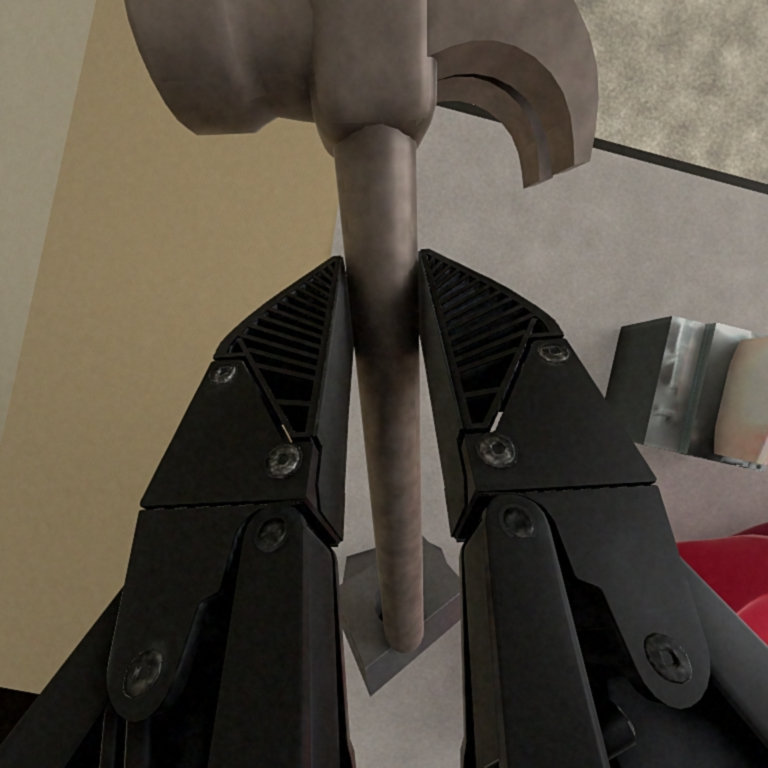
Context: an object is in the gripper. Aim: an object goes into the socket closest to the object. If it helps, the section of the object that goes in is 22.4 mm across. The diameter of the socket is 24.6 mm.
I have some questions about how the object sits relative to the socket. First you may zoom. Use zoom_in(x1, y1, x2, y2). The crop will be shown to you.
zoom_in(290, 470, 520, 700)
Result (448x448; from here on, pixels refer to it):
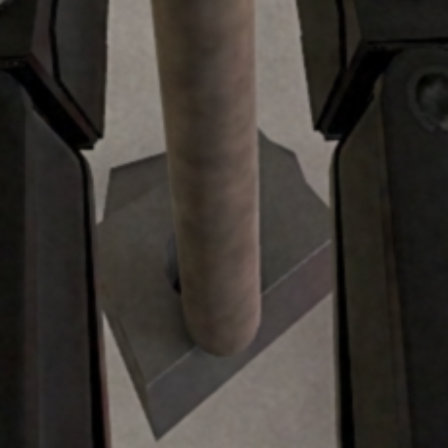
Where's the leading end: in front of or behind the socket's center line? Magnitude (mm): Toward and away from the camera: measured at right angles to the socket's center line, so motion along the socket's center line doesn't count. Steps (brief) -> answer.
Leading end at [221, 309], socket at [202, 257]
Gap along the axis ≈ 0.7 mm
Pushed straight in, it lands at [221, 310]
Its miss has a component of 55.2 px toward the viewer
Scale that way ≈ 3.69 px/mm
Offset = 55.2 / 3.69 = 15.0 mm
=> 15.0 mm in front
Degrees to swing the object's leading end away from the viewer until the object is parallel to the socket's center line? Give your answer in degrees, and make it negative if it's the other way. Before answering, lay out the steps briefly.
Leading end at [221, 309]
50 mm back along its center line: [214, 194]
If it were straight, that would be at [210, 190]
The difference has a component of 3.8 px toward the viewer
At about 3.78 px/mm, that's 3.8 / 3.78 = 1.0 mm
Its rear end leans asin(1.0 / 50) = 1° that way, so its leading end points away from the viewer
=> -1
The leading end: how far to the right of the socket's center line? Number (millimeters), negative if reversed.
+4.3
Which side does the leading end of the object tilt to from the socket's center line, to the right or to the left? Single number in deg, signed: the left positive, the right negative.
+1
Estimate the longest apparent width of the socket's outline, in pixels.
84
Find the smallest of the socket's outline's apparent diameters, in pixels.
77
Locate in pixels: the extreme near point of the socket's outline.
[206, 302]
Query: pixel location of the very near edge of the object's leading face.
[227, 357]
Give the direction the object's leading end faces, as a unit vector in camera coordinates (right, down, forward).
[0.06, 0.92, 0.39]
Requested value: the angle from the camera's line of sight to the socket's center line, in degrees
31
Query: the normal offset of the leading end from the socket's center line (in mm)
15.6
